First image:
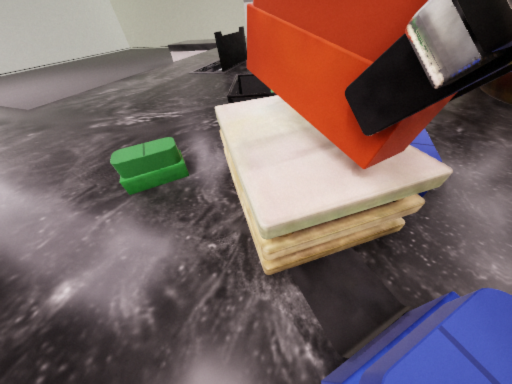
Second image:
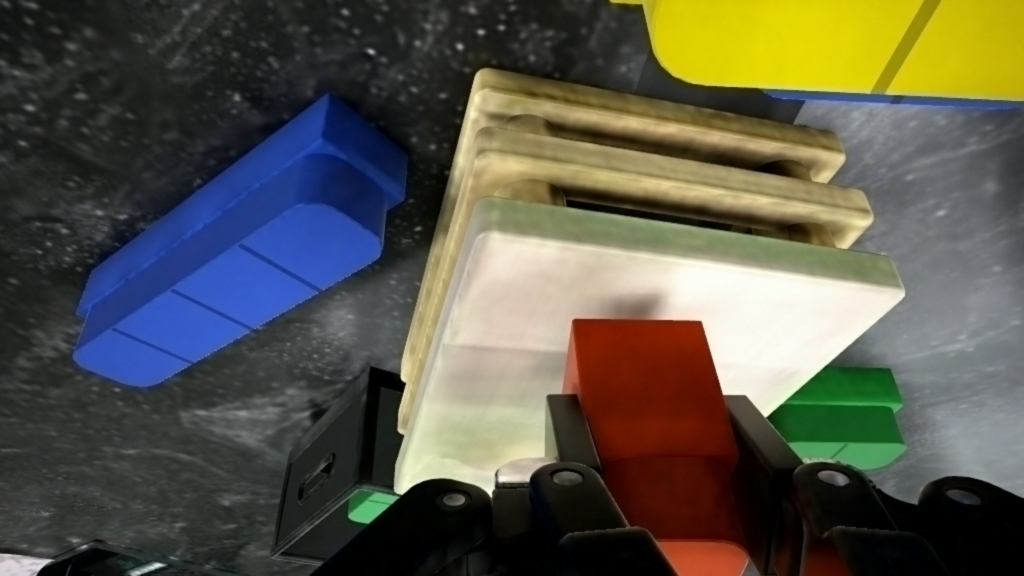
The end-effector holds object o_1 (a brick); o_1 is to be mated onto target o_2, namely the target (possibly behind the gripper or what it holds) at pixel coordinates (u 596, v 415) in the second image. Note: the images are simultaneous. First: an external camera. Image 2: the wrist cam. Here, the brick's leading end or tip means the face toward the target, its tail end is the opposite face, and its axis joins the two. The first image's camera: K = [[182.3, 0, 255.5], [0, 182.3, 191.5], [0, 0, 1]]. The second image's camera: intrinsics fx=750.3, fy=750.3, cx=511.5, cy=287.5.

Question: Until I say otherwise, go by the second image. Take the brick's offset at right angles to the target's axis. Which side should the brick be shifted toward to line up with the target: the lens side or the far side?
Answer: the far side

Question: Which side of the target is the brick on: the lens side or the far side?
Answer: the lens side

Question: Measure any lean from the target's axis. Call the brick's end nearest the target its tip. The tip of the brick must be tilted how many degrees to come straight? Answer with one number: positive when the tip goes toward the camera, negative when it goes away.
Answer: +11°

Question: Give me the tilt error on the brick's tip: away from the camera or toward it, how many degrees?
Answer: Away from the camera, 11°

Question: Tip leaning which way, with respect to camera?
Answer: Away from the camera.

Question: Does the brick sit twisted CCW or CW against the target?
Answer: It sits twisted 11° CCW.

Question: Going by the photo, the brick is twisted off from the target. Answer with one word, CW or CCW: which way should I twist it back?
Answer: CW

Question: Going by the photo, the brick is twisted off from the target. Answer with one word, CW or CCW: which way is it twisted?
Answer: CCW
